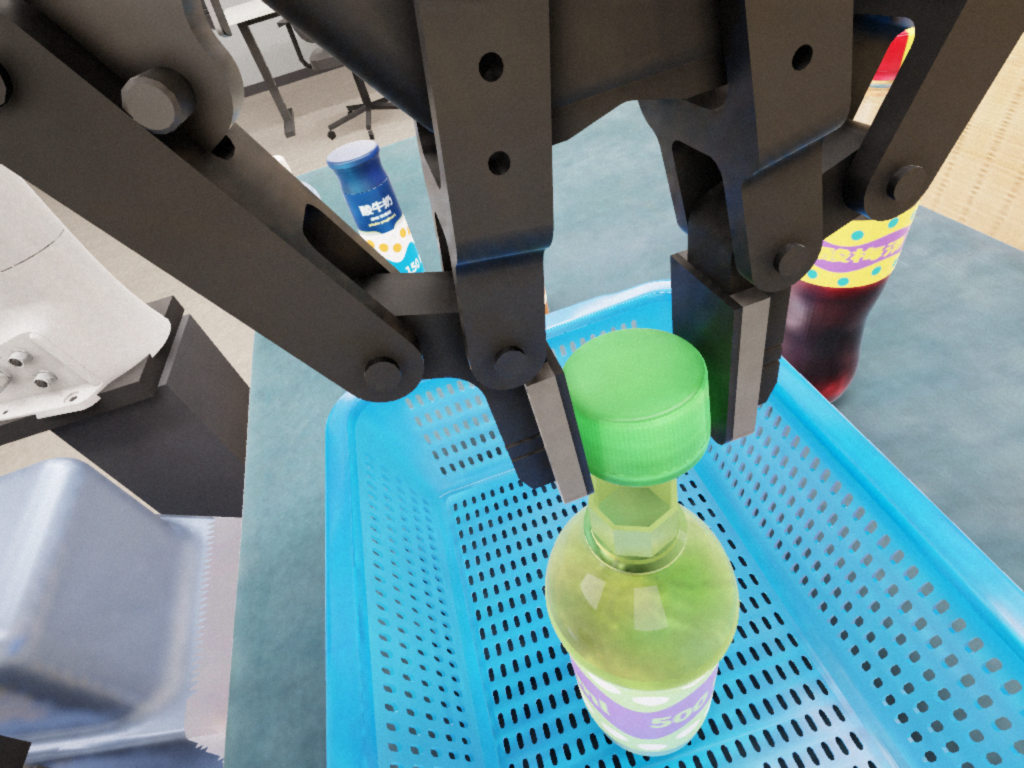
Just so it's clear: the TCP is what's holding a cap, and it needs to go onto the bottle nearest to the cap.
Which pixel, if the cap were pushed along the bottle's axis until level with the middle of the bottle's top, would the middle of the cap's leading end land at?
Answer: (639, 505)
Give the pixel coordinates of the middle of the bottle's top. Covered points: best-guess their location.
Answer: (632, 491)
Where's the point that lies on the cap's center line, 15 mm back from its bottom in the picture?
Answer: (631, 381)
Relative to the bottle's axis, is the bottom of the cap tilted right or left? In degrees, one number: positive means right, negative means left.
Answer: +3
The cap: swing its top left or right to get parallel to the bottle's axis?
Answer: Right
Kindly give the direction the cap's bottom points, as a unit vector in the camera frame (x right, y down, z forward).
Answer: [0.23, 0.72, 0.65]
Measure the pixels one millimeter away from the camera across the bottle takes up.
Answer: 3.2
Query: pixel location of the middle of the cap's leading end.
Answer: (636, 430)
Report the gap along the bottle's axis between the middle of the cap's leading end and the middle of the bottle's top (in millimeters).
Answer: 32.1 mm
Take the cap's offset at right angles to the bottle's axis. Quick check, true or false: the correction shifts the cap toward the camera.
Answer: False
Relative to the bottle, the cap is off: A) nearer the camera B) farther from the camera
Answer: A
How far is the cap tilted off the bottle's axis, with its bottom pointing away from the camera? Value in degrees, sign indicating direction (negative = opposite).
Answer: -3
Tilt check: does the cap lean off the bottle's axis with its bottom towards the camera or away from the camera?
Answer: Towards
